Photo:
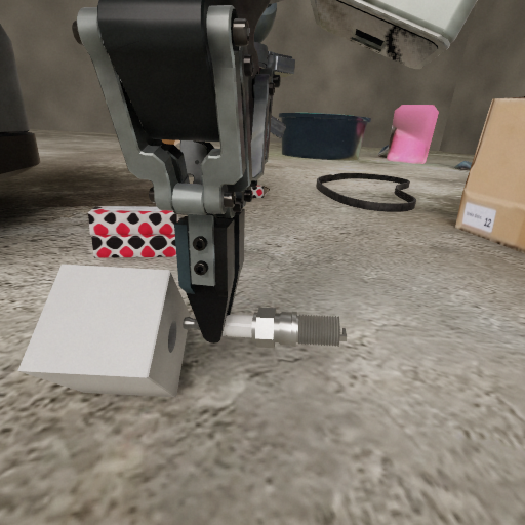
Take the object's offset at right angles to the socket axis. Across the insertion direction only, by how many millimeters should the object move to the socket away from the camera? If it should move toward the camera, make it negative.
-3 mm

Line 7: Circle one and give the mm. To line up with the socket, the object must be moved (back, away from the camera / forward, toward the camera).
Forward, toward the camera, 3 mm

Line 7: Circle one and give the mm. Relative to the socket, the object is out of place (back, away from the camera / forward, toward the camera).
Back, away from the camera, 3 mm

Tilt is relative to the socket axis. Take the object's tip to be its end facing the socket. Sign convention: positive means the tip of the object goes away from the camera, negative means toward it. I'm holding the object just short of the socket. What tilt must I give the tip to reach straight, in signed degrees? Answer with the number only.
-9

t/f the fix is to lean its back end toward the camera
false

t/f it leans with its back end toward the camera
true

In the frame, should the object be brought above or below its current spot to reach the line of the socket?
Below

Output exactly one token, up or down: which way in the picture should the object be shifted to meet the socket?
down

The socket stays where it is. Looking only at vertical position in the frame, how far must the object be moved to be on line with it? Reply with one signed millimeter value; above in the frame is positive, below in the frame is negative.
-6 mm
